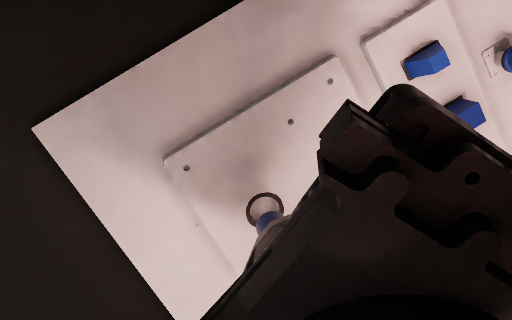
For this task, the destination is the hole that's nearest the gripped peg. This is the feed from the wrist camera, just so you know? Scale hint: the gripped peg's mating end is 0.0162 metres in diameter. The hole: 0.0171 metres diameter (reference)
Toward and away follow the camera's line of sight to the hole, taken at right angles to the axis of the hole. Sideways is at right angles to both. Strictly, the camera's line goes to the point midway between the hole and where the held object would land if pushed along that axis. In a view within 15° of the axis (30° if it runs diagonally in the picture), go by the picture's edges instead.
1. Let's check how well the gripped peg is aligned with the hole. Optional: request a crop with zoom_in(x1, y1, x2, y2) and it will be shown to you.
zoom_in(200, 170, 300, 270)
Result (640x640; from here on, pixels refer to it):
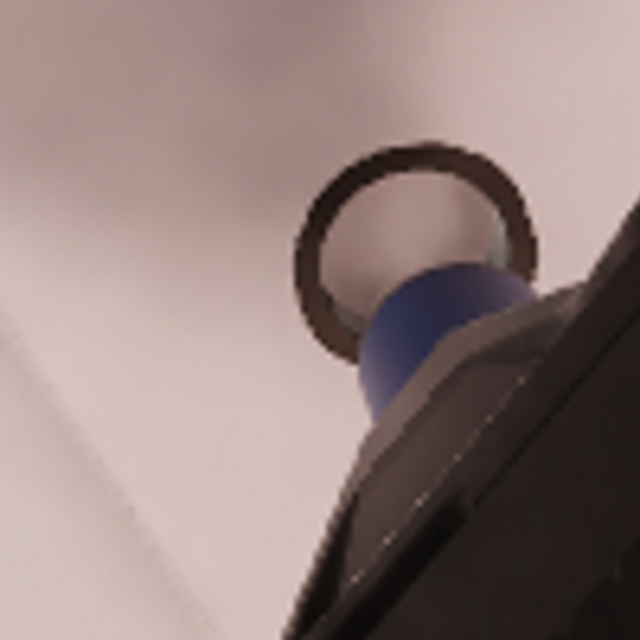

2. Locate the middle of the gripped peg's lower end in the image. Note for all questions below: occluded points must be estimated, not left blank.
(460, 360)

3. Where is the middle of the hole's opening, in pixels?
(415, 263)

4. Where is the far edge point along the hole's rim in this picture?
(455, 343)

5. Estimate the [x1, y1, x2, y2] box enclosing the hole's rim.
[319, 172, 510, 353]

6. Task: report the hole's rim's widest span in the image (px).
195 px

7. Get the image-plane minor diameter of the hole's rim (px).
178 px

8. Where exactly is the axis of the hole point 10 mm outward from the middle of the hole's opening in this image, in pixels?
(436, 304)

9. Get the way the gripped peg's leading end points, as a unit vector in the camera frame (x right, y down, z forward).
[-0.12, -0.18, 0.98]

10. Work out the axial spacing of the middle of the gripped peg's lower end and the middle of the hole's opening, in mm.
31.8 mm

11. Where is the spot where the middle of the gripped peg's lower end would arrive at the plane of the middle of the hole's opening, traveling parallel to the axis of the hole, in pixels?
(392, 222)

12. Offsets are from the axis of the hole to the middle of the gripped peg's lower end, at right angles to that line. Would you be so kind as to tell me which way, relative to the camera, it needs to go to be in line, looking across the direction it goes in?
Away from the camera

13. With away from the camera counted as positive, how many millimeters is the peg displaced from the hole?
-4.5 mm

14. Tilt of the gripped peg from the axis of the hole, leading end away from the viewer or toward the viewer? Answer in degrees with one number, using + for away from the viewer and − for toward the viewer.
+4

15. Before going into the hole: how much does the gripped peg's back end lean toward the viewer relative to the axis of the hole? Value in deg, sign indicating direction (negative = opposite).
+4

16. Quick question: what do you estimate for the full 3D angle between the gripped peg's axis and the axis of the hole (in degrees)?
4°
